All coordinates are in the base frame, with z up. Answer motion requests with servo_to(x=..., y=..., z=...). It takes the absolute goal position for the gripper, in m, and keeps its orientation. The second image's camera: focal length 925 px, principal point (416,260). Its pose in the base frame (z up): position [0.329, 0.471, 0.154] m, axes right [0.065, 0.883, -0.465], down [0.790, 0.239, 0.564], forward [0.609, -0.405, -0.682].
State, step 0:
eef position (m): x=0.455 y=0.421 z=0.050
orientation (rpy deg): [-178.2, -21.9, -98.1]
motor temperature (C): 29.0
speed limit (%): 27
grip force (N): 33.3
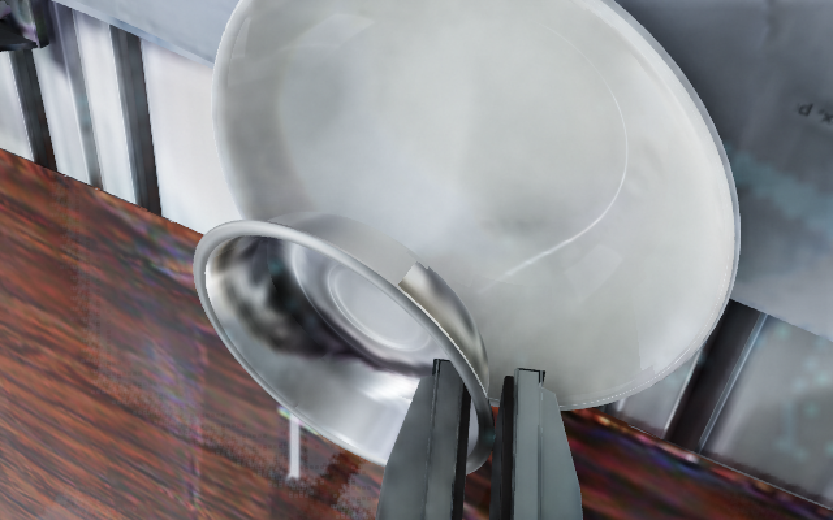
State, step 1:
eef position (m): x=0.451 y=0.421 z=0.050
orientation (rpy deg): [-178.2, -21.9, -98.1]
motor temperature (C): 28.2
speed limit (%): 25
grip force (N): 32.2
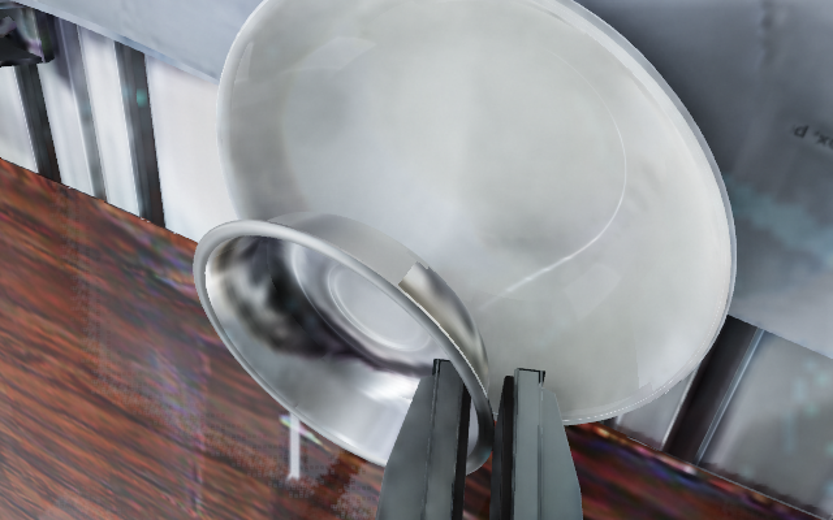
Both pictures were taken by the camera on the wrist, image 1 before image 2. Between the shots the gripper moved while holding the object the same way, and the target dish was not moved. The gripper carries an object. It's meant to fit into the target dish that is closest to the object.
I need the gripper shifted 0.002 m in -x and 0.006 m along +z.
servo_to(x=0.449, y=0.421, z=0.056)
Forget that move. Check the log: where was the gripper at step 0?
x=0.455 y=0.421 z=0.050
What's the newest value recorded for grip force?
32.2 N
